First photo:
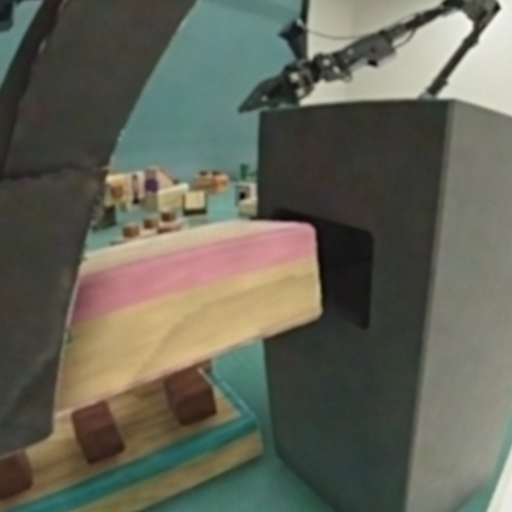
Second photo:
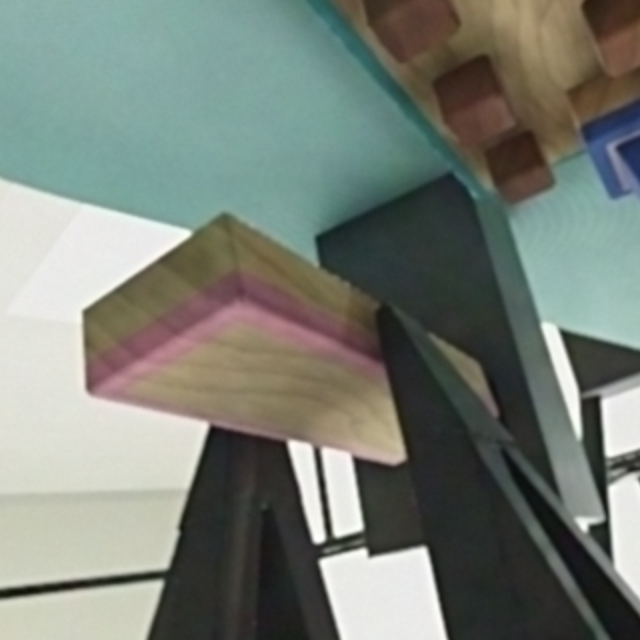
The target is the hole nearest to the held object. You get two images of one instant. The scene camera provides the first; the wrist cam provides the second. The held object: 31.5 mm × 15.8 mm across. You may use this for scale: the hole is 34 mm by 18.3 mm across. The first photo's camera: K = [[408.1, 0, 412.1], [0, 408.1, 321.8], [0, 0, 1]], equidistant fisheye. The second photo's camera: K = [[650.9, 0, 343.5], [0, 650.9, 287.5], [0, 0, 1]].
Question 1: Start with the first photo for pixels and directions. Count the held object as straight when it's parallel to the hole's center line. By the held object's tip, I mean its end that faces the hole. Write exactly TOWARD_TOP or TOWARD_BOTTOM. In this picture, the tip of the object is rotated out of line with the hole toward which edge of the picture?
TOWARD_TOP
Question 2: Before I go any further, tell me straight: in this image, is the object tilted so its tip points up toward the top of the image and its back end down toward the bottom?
Yes
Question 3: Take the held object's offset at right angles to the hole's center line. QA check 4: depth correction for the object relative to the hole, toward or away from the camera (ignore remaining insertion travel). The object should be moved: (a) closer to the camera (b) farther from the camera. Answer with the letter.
a
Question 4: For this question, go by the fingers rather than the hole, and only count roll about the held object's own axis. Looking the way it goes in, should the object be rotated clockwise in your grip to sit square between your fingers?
Yes
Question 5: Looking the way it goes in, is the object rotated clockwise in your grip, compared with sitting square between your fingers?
No
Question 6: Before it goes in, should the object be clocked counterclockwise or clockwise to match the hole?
clockwise
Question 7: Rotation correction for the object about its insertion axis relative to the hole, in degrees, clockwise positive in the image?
+7
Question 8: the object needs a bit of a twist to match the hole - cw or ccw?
cw
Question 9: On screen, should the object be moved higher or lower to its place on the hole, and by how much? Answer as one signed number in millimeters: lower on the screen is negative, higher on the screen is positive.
-1.6 mm
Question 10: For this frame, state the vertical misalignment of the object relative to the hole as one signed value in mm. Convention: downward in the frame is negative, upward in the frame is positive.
+1.6 mm
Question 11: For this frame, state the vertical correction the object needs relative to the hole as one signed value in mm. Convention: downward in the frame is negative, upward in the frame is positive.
-1.6 mm
